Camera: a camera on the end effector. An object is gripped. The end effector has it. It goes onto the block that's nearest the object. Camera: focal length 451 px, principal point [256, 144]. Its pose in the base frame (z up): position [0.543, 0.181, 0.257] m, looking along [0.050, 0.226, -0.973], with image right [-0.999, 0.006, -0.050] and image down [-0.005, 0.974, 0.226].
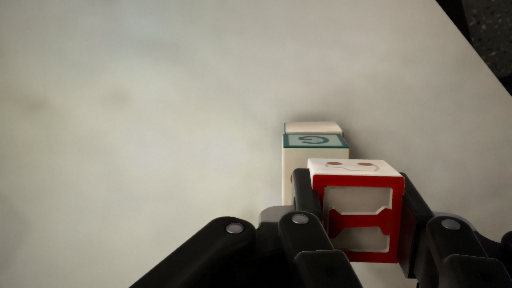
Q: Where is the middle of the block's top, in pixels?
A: [315, 179]

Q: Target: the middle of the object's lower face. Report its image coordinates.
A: [344, 195]

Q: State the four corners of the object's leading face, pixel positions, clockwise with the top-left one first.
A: [307, 157], [384, 159], [380, 232], [305, 230]

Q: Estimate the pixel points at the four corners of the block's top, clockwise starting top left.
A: [282, 146], [350, 147], [348, 211], [282, 210]

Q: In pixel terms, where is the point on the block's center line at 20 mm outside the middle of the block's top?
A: [319, 194]

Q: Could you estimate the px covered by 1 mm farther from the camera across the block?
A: 2.1

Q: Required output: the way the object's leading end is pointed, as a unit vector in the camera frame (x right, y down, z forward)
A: [0.05, -0.15, 0.99]

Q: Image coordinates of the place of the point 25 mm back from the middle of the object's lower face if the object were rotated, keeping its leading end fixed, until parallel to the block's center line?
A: [354, 220]

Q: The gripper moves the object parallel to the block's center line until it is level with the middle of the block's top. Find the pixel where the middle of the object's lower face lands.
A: [336, 176]

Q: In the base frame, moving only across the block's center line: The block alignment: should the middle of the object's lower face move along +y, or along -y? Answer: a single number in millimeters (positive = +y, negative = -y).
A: 1.2

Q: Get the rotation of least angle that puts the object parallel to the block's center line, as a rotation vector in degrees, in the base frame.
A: [-4, 0, 0]

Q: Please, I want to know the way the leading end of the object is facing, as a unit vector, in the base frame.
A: [0.00, 0.08, -1.00]

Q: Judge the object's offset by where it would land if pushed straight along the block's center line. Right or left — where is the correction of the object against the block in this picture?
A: Left

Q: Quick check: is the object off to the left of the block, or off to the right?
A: It's off to the right.

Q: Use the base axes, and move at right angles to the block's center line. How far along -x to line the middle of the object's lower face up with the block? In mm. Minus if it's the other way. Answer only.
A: -9.2

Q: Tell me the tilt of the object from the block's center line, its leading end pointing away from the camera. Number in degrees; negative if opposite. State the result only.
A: 4

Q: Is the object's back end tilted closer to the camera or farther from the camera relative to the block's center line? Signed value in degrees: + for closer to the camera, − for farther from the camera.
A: 4
